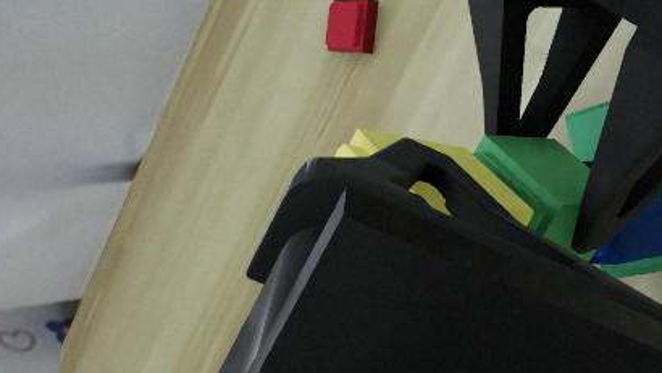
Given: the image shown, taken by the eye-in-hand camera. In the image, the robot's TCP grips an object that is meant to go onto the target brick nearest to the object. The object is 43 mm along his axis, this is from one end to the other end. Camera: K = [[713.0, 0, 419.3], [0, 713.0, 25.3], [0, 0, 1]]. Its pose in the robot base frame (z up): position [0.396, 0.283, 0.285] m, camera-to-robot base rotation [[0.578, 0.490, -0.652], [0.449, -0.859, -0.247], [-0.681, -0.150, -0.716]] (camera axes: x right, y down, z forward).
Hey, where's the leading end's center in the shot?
(474, 227)

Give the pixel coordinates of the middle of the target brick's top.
(483, 214)

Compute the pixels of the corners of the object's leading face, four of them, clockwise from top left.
(466, 147), (536, 211), (483, 316), (421, 241)

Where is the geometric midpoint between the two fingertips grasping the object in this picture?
(400, 206)

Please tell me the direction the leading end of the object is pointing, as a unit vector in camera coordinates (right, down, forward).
[0.76, 0.24, 0.60]

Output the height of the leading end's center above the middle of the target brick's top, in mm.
4 mm

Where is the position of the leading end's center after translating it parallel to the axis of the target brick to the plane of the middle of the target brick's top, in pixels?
(482, 227)

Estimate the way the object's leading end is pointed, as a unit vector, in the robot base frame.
[0.16, -0.01, -0.99]

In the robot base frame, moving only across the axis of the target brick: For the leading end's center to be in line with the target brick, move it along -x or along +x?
-x

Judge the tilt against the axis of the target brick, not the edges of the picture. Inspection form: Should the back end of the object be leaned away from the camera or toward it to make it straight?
The back end should be leaned 7° toward the camera.

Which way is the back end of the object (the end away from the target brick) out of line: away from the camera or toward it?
Away from the camera

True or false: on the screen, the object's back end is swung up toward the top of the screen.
True

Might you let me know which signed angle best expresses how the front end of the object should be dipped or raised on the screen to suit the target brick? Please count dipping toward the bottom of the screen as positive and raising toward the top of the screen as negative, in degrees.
-7°

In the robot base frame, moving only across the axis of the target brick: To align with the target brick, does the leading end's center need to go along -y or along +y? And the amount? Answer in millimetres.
+y, 3 mm

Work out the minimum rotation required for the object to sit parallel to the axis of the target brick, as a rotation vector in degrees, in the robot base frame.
[0, 9, 0]

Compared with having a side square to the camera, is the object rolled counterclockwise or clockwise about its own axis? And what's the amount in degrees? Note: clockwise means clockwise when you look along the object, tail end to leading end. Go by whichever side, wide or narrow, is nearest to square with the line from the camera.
clockwise, 31°

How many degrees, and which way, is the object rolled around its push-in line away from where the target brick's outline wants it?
6° counterclockwise.

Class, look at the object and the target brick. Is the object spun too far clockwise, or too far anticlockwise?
anticlockwise

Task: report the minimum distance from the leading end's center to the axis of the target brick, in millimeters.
3 mm
